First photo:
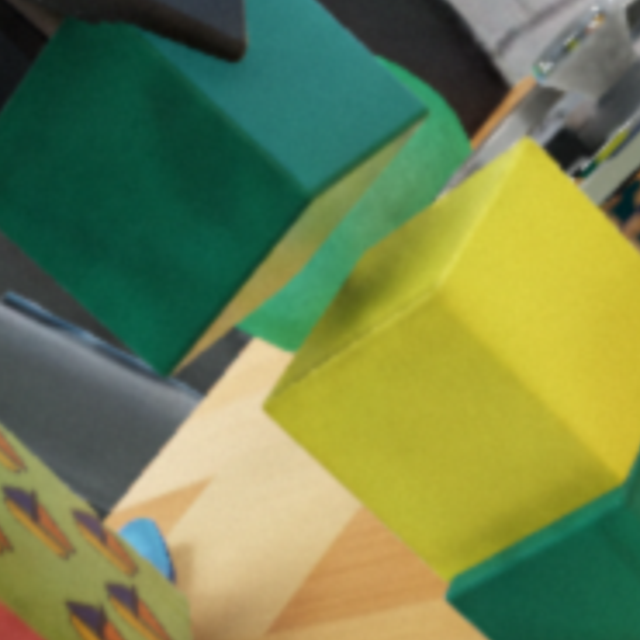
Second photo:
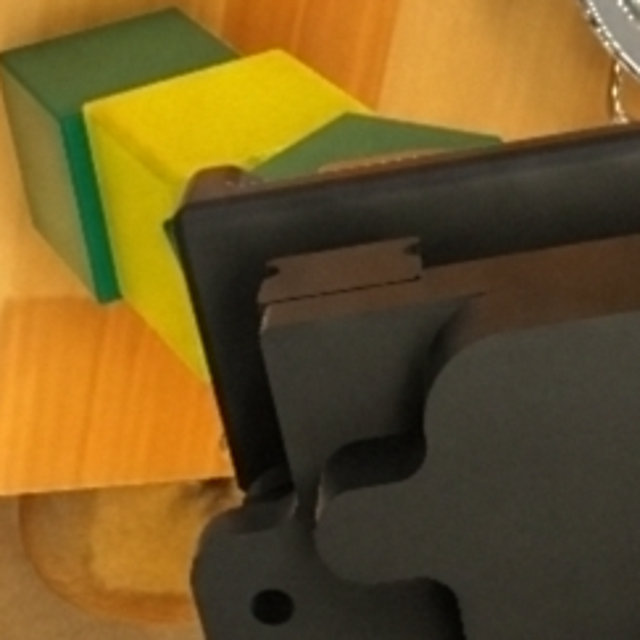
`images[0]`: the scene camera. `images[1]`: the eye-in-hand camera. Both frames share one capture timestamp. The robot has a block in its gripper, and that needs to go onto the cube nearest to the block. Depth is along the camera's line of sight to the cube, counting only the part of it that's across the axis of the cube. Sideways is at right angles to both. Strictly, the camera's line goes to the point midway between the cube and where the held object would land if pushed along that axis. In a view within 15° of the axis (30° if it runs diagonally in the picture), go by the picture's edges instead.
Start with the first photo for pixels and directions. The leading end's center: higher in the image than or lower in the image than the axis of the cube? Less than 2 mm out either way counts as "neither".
Lower
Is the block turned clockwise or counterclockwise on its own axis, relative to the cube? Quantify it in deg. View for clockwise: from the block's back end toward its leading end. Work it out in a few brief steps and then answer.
Across its leading end, its midline runs from x=232, y=329 to x=377, y=152
Matched to the cube, that would run from x=242, y=320 to x=367, y=160
So it's rolled about 9° counterclockwise
=> 9° counterclockwise
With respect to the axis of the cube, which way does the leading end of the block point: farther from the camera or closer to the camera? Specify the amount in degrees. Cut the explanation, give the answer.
15° closer
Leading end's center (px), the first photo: x=302, y=243
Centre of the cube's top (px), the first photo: x=393, y=268
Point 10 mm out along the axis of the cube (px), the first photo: x=325, y=202
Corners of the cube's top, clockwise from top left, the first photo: x=361, y=250, x=528, y=128, x=431, y=290, x=255, y=411
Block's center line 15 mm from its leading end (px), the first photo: x=194, y=143
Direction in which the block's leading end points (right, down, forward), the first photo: [0.72, 0.68, 0.12]
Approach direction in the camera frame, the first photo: [0.65, 0.66, 0.37]
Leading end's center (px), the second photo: x=296, y=268
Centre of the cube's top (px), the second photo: x=294, y=252
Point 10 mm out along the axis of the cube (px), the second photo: x=330, y=284
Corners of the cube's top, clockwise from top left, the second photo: x=168, y=182, x=385, y=115, x=404, y=314, x=205, y=387
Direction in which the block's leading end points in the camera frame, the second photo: [-0.65, -0.21, 0.73]
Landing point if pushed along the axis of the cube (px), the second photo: x=264, y=240
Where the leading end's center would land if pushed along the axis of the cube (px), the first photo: x=362, y=301
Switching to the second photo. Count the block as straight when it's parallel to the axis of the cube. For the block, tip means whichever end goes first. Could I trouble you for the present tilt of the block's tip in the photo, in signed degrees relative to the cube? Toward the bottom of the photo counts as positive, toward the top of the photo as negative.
+15°
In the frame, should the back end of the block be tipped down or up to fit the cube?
down
